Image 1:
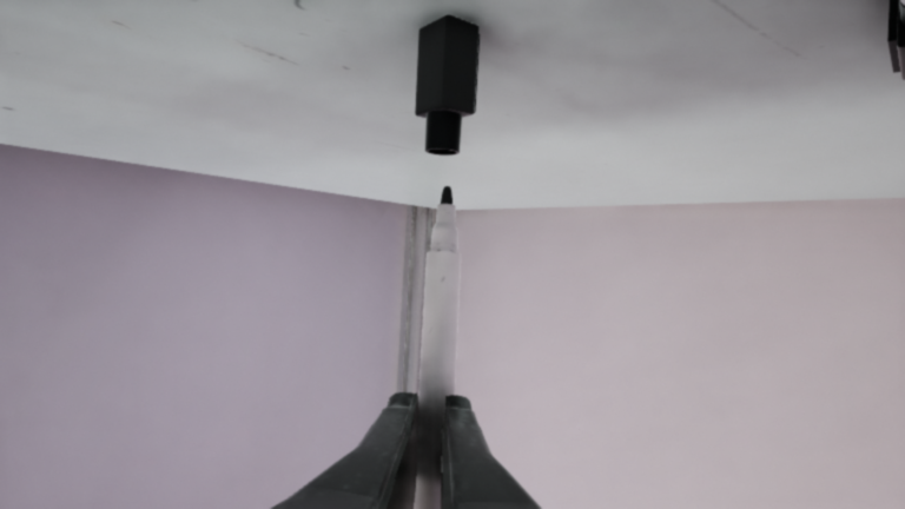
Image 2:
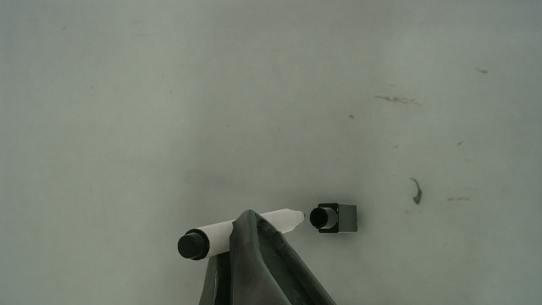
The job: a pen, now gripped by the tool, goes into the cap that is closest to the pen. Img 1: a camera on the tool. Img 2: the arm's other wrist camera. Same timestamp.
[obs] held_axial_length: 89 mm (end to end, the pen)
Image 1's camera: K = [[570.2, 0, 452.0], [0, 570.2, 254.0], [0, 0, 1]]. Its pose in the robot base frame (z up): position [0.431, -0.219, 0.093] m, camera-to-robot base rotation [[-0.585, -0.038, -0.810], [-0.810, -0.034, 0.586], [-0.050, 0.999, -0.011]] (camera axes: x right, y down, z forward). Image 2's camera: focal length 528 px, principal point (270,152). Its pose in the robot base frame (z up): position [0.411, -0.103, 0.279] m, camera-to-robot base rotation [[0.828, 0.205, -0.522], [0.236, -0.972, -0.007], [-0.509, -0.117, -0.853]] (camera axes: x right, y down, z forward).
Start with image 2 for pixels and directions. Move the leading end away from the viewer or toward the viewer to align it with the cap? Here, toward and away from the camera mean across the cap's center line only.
toward
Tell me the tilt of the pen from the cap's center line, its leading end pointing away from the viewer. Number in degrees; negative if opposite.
5
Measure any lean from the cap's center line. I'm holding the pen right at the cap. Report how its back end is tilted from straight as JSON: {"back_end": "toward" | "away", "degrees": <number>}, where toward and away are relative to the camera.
{"back_end": "toward", "degrees": 5}
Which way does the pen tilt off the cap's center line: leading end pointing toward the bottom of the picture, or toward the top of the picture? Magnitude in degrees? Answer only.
6 degrees up
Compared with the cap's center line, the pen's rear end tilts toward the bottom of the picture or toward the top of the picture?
down
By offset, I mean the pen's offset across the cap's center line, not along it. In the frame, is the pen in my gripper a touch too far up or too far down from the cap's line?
up
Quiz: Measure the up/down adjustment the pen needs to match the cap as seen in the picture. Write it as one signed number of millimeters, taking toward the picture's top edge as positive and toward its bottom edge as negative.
-1 mm
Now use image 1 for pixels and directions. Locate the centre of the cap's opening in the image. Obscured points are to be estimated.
(442,152)
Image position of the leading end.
(447,186)
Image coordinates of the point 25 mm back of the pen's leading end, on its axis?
(442,279)
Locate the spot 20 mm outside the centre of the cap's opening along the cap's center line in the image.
(438,227)
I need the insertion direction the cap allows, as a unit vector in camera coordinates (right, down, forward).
[0.05, -1.00, 0.01]
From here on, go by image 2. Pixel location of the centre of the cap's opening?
(318,217)
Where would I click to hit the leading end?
(303,215)
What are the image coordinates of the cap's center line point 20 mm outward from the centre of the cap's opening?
(297,217)
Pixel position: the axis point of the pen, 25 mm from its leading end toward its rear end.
(279,221)
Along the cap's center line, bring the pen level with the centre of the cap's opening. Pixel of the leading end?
(312,215)
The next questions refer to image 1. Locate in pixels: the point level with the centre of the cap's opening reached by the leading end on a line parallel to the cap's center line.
(449,154)
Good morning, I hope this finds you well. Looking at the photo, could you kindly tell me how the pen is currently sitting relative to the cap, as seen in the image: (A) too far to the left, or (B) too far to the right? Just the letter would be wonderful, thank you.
B
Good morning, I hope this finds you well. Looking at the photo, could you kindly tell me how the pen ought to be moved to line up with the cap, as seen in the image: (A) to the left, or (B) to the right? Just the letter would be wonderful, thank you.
A
